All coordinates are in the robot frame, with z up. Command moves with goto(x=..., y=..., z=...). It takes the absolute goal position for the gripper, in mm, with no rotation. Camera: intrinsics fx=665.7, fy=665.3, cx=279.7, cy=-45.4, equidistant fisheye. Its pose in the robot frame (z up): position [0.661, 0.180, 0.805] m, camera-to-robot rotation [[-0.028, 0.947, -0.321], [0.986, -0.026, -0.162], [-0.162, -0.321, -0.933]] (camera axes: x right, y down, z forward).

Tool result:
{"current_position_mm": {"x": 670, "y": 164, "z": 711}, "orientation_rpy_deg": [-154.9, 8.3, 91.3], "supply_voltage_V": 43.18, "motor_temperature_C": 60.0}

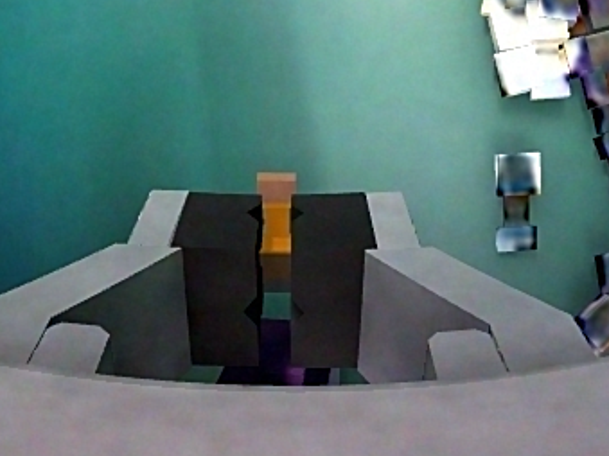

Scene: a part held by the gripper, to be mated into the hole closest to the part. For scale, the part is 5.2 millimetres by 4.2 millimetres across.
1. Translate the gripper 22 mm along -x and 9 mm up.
goto(x=648, y=164, z=720)
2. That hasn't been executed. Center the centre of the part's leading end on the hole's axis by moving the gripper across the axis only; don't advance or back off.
goto(x=672, y=165, z=716)
